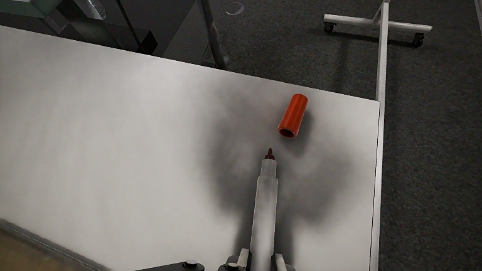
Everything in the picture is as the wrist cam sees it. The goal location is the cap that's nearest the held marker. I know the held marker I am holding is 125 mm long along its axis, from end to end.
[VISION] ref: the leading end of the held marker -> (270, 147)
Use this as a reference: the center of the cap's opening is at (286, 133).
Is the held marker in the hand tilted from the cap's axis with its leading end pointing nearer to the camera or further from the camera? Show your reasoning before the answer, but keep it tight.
If it were straight, the held marker would be seen about 69° from end-on
It's seen about 65° from end-on
Its rear end leans 69 - 65 = 4° nearer to the camera, so its leading end points further from the camera
So: Further
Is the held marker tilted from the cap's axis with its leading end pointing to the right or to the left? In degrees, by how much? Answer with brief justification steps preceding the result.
Leading end at (270, 147)
50 mm back along its center line: (264, 211)
If it were straight, that would be at (246, 206)
The difference has a component of 19.4 px to the right
At about 1.43 px/mm, that's 19.4 / 1.43 = 13.6 mm
Its rear end leans asin(13.6 / 50) = 16° that way, so its leading end points to the left
So: 16 deg left
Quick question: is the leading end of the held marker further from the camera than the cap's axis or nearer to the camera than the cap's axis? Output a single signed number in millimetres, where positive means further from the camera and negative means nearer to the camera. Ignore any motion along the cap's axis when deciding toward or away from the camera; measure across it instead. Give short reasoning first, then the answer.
Leading end at (270, 147), cap at (286, 133)
Gap along the axis ≈ 15.4 mm
Pushed straight in, it lands at (277, 131)
Its miss has a component of 1.8 px further from the camera
Scale that way ≈ 0.53 px/mm
Offset = 1.8 / 0.53 = 3.4 mm
So: 3.4
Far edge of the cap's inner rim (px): (285, 136)
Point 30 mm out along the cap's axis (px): (273, 166)
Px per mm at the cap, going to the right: 1.2
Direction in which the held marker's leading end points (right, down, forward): [0.15, -0.88, 0.45]
